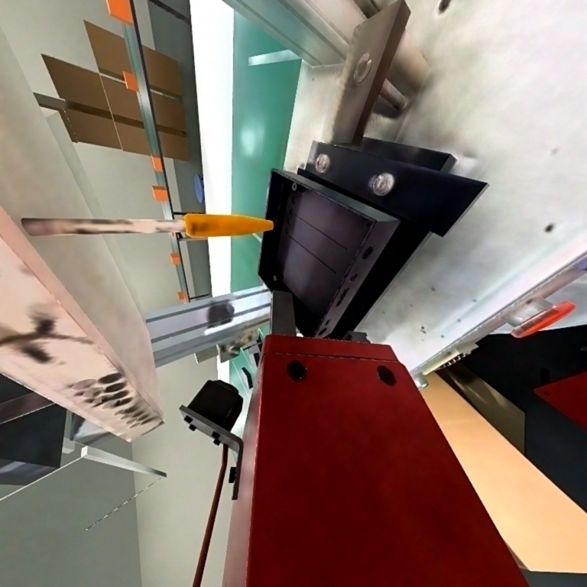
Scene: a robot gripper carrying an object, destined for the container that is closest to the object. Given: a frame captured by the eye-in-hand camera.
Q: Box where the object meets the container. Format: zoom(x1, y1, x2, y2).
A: zoom(210, 140, 490, 420)
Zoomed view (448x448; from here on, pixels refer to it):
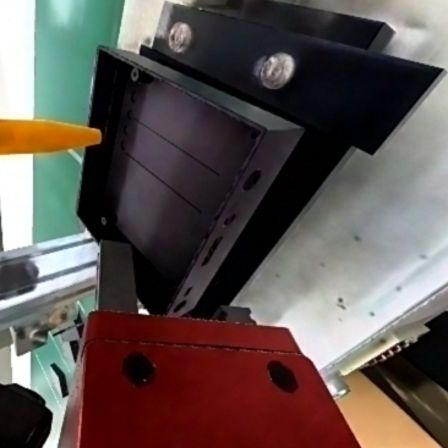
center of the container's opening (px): (185, 179)
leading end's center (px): (163, 184)
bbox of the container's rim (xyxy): [121, 57, 319, 293]
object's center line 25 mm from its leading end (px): (129, 189)
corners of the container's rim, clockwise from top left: (158, 57), (319, 128), (209, 293), (121, 204)
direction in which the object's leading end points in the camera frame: [0.78, -0.24, 0.58]
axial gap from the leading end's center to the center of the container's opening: 25.8 mm
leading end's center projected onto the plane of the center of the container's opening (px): (193, 180)
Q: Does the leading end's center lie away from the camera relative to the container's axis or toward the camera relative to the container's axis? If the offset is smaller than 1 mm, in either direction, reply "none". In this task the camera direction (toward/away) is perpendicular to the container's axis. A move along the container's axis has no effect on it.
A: toward
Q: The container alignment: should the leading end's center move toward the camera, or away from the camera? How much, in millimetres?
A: away, 6.6 mm
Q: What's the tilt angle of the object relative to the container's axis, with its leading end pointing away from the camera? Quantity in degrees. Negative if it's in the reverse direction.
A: +1
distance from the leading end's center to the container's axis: 6.7 mm
